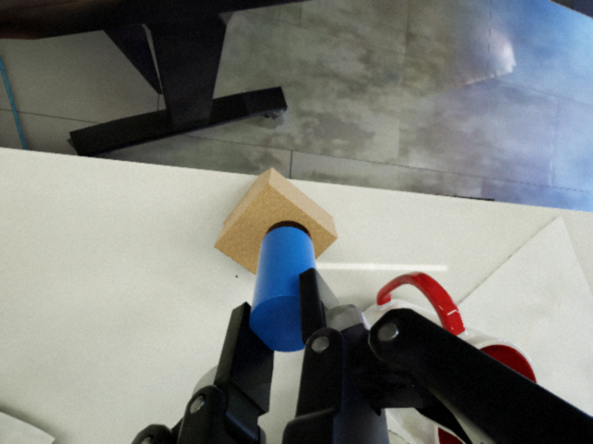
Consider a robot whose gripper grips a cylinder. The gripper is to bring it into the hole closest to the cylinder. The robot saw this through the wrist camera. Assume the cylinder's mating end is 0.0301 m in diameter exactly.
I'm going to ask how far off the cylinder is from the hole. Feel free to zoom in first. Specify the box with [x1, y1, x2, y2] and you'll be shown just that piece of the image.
[190, 190, 370, 370]
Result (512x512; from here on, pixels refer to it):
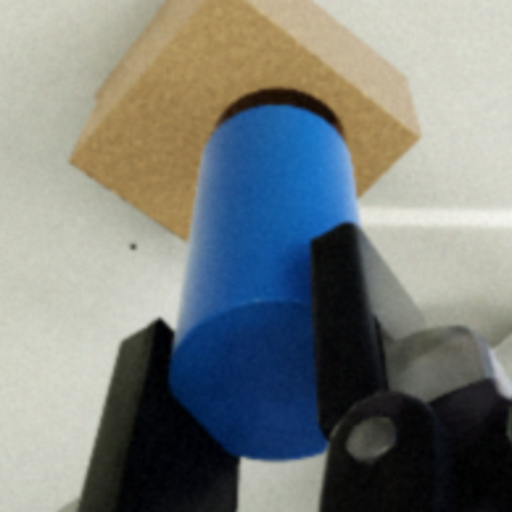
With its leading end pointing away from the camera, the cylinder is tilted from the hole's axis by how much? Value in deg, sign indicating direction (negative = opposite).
0
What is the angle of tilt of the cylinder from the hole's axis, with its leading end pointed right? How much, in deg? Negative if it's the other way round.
-1
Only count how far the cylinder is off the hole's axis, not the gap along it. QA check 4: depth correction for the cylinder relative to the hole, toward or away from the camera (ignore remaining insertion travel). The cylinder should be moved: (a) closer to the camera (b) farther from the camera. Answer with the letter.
b
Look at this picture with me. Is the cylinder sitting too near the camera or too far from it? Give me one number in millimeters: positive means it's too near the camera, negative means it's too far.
+9 mm
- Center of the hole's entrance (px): (278, 151)
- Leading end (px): (275, 172)
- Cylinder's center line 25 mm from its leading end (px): (275, 247)
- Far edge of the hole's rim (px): (275, 210)
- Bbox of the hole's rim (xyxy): [209, 88, 347, 210]
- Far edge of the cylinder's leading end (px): (273, 236)
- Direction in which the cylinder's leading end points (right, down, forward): [-0.02, -0.43, 0.90]
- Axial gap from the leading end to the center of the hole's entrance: 25 mm
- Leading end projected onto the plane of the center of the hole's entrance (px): (278, 115)
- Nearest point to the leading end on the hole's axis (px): (275, 211)
